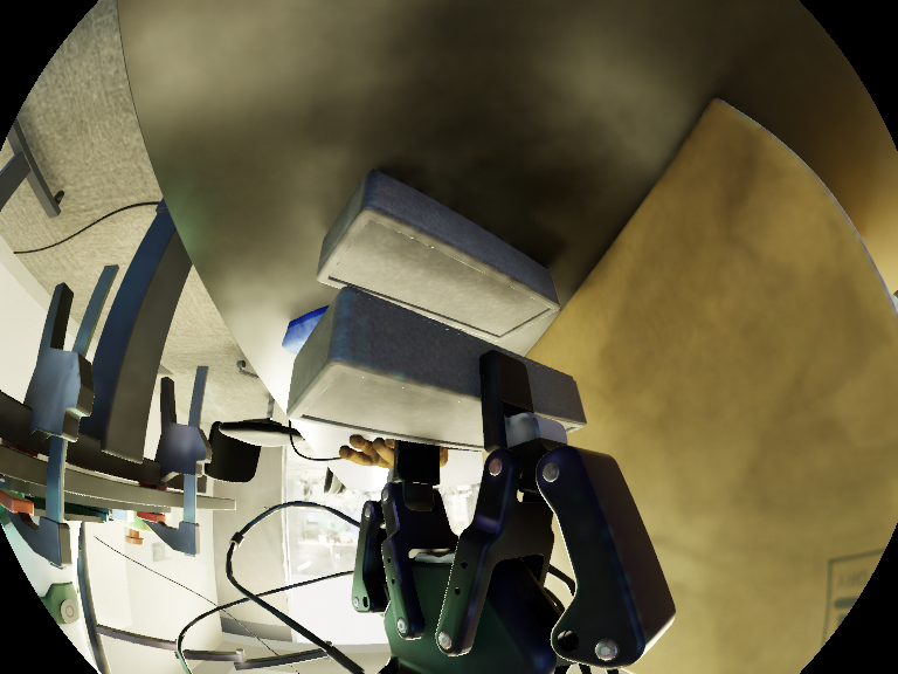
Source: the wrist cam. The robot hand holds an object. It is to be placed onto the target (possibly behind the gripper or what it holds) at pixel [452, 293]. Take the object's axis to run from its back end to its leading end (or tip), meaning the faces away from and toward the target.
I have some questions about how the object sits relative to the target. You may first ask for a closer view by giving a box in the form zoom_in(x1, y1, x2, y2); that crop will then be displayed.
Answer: zoom_in(210, 0, 730, 520)
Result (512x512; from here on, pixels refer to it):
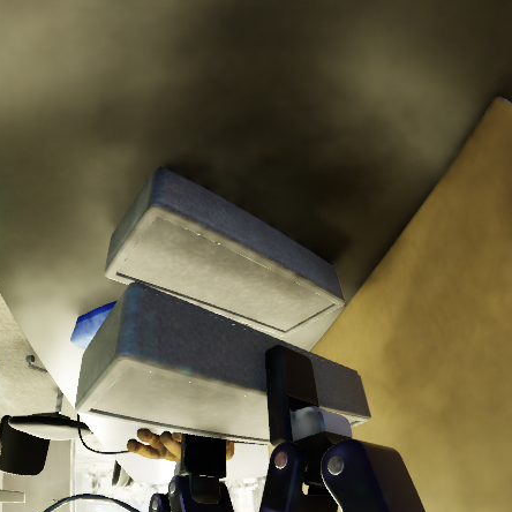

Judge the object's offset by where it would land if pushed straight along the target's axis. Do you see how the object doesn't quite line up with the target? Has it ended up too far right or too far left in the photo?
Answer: It's ended up too far left.

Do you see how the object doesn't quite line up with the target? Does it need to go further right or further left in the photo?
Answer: It needs to go further right.

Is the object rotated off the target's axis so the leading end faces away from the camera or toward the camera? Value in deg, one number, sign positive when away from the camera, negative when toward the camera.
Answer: 6

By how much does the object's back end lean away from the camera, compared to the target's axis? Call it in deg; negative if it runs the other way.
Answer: -6
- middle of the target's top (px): (238, 289)
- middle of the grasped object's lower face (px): (238, 362)
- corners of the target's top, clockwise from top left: (152, 201), (349, 303), (285, 338), (100, 276)
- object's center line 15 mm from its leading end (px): (241, 393)
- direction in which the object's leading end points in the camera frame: [-0.08, -0.83, 0.55]
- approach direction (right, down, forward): [-0.08, -0.88, 0.46]
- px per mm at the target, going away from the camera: 1.1
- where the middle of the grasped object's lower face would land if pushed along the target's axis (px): (231, 290)
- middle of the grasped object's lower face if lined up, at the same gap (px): (246, 362)
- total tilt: 6°
